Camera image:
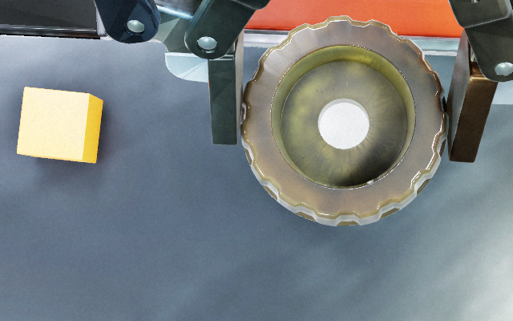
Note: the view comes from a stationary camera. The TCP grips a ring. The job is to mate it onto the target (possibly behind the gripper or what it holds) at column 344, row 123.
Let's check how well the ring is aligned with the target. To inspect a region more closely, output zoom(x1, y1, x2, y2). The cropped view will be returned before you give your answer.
zoom(190, 0, 480, 290)
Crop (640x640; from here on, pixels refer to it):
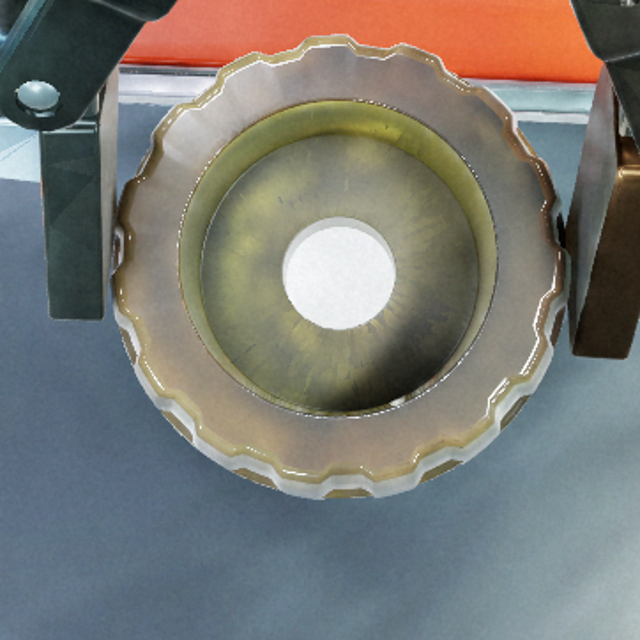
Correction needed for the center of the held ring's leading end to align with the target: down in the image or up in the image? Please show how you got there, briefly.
Leading end at (340, 281), target at (340, 272)
Gap along the axis ≈ 7.9 mm
Pushed straight on, it lands at (340, 286)
Its miss has a component of 13.8 px down in the image
Scale that way ≈ 6.9 px/mm
Offset = 13.8 / 6.9 = 2.0 mm
=> up
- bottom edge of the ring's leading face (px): (341, 501)
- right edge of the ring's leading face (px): (561, 279)
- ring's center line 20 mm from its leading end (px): (338, 266)
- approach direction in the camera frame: [0.09, 0.06, 0.99]
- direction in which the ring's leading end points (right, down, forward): [0.10, 0.07, 0.99]
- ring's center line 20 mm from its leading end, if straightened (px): (339, 267)
